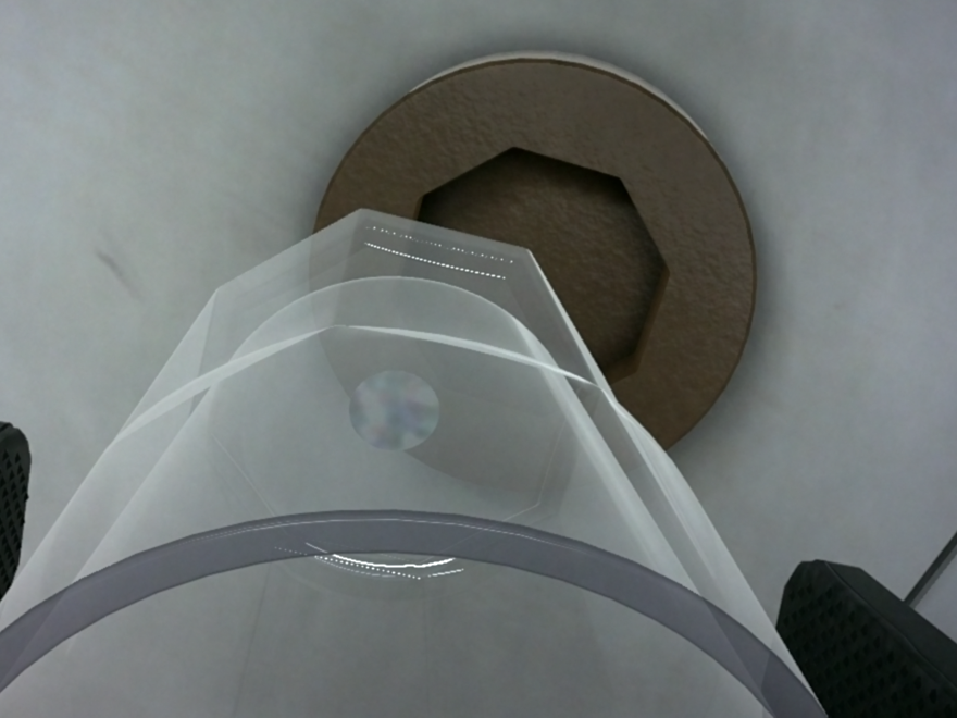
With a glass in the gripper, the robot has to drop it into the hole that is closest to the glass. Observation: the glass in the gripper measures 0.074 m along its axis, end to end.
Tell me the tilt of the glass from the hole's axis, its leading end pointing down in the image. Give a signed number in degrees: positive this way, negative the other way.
-8.0
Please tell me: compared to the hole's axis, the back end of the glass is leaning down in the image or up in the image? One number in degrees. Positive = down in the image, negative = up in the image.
8.0
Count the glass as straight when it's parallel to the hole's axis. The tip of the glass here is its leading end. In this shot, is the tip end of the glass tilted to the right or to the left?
It's tilted to the left.
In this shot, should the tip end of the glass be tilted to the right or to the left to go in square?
It should be tilted to the right.
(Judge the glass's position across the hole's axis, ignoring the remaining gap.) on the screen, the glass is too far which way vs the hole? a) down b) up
b
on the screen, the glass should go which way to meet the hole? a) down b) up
a
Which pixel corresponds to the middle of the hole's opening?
[528, 285]
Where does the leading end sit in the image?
[394, 405]
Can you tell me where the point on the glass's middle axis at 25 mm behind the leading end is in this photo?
[391, 523]
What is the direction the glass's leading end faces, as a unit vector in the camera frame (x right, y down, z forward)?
[-0.03, -0.39, 0.92]
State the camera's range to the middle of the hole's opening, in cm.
24.0 cm
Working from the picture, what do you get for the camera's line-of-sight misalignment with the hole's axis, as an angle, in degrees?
14.8
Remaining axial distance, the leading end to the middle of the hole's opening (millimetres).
Can't tell exactly when looking along the axis: about 71 to 96 mm. A side view would help.
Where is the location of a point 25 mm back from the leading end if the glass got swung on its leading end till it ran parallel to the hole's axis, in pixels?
[357, 491]
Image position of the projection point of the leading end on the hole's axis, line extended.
[492, 482]
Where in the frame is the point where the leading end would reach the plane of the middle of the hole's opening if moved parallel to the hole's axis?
[467, 236]
